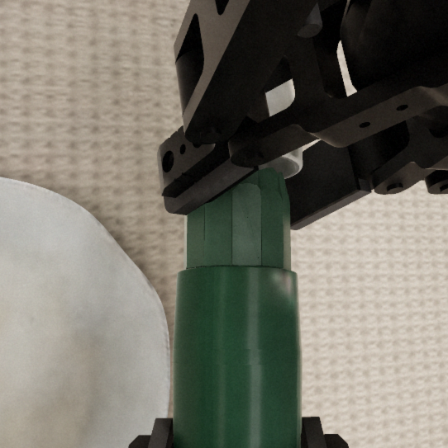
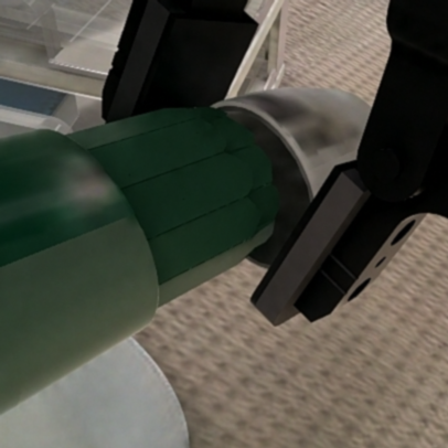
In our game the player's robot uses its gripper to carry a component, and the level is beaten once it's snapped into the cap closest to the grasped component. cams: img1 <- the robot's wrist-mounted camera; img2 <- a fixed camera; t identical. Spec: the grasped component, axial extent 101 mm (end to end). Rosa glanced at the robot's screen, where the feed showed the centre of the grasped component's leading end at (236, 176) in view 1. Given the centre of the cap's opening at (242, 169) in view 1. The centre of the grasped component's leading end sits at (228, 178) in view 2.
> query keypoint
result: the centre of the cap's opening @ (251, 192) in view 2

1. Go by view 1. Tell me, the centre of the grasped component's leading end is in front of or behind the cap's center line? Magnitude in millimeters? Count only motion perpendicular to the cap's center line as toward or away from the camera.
4 mm in front

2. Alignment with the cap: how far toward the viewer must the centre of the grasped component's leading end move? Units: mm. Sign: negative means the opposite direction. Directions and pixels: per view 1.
-4

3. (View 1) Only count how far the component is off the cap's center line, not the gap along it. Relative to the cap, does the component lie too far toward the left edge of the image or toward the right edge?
It lies too far toward the left edge.

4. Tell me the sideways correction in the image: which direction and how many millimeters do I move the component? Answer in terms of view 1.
Right, 2 mm
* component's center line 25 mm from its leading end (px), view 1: (236, 253)
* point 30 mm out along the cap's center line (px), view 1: (242, 260)
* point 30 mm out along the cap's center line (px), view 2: (125, 247)
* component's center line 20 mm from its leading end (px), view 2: (144, 212)
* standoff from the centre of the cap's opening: 3 mm
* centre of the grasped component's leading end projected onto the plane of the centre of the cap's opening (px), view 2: (241, 173)
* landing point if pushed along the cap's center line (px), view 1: (236, 165)

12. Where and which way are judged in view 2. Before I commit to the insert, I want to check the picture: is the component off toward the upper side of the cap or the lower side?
It's off toward the upper side in the picture.

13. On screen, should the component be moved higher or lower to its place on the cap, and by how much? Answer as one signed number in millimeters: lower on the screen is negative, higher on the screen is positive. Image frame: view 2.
-4 mm
